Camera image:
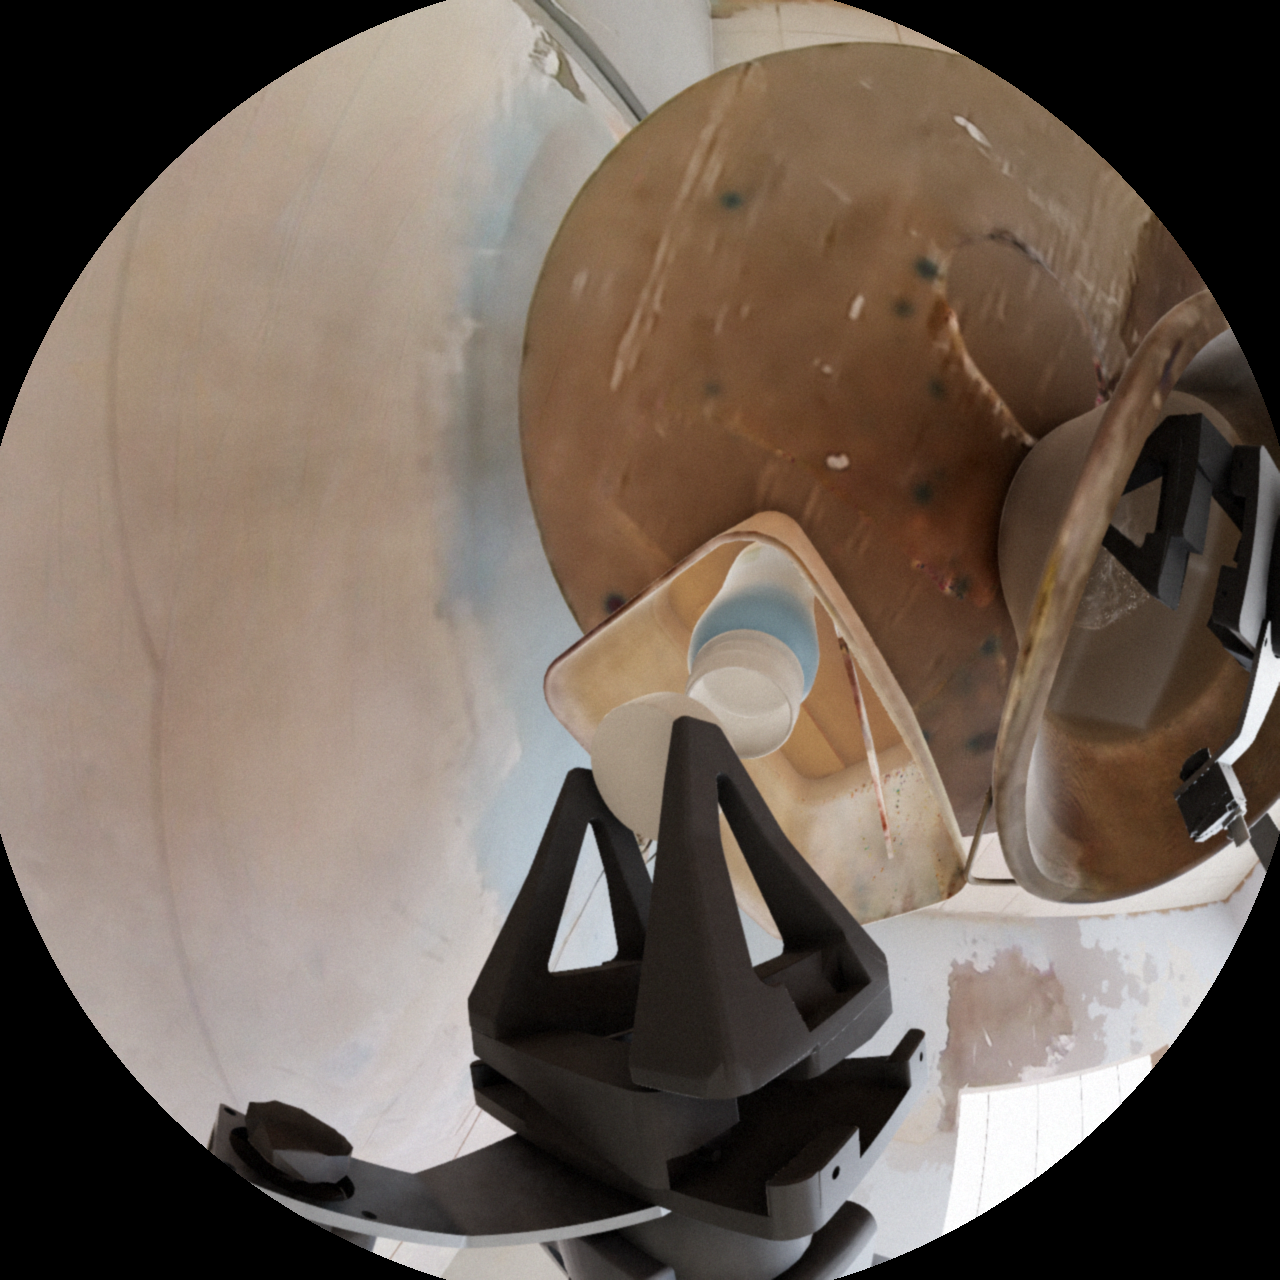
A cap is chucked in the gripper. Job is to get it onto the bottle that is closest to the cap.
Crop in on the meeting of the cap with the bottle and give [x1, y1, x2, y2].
[560, 620, 910, 970]
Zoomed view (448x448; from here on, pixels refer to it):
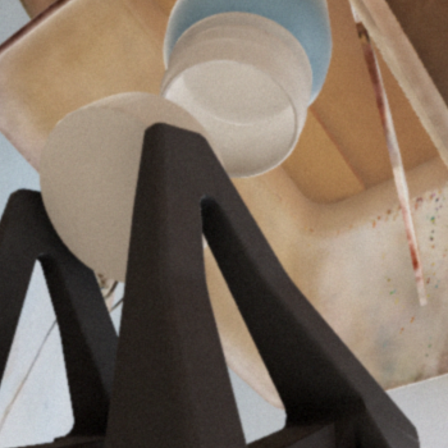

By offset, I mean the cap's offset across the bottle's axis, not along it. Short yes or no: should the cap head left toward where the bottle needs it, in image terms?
No

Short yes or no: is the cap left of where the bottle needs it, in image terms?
Yes

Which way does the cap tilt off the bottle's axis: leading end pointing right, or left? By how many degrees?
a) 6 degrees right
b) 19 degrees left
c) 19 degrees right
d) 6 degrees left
c

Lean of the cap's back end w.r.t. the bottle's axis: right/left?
left

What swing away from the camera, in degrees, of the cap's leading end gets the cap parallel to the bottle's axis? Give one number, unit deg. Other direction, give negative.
-11

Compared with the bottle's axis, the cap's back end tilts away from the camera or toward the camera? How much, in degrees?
toward, 11 degrees

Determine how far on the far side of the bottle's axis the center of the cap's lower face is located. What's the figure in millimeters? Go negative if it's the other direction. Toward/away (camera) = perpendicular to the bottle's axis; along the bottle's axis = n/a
11.3

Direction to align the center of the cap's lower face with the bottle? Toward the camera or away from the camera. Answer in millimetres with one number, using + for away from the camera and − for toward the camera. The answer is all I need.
-11.3
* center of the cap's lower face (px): x=146, y=178
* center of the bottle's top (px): x=227, y=122
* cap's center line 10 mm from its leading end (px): x=121, y=194
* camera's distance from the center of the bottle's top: 14.0 cm
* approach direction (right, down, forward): [0.33, -0.42, 0.84]
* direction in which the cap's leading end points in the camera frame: [0.58, -0.13, 0.80]
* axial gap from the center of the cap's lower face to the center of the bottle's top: 15.3 mm
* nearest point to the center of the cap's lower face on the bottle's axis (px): x=215, y=162
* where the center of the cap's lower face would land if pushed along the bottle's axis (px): x=163, y=139
